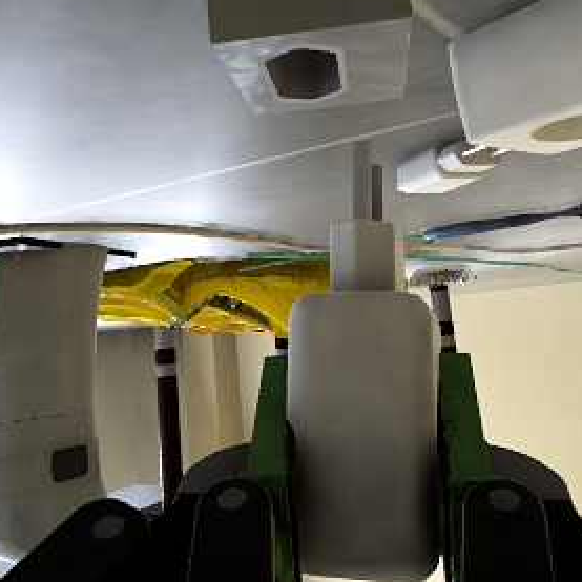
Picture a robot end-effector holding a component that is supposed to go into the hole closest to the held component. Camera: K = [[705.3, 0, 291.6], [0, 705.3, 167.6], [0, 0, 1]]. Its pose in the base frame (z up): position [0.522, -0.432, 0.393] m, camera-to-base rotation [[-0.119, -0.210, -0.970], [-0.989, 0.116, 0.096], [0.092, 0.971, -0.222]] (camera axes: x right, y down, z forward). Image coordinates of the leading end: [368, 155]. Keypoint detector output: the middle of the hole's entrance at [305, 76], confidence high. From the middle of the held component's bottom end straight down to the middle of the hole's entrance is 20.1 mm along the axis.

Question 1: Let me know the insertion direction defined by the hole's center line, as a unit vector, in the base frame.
[0.00, 0.00, -1.00]
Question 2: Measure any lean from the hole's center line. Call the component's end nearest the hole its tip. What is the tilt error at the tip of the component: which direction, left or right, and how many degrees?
Right, 6.0°
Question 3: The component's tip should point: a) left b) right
a
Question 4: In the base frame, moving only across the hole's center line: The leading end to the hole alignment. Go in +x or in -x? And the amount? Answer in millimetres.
+x, 0.4 mm
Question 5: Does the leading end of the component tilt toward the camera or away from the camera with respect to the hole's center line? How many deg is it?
away, 3.7 degrees
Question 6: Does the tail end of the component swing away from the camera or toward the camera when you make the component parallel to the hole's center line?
away
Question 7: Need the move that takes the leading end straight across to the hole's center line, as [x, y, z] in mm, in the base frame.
[0.4, 12.1, 0.0]
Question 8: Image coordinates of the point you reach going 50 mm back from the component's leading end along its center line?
[371, 391]
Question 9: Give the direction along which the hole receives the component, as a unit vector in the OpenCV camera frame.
[-0.09, -0.97, 0.22]
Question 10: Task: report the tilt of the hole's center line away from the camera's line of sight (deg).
69.9 degrees
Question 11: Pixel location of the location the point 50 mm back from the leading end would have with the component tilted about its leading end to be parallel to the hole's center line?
[396, 389]
